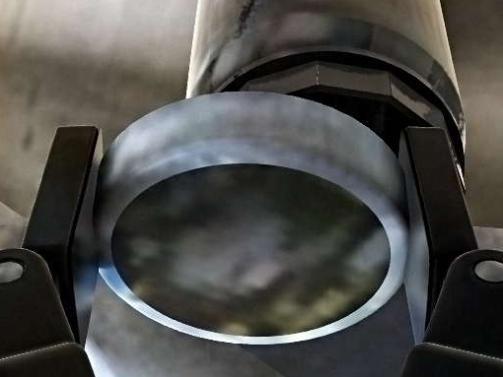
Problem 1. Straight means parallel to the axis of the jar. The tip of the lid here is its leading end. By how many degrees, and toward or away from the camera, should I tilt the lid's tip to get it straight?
12 degrees, away from the camera.

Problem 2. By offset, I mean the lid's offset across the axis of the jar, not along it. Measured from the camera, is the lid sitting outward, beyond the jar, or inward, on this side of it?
Inward

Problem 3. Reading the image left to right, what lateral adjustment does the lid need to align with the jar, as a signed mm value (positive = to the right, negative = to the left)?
+13.2 mm

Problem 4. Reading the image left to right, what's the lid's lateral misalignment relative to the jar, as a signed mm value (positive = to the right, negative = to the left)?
-13.2 mm
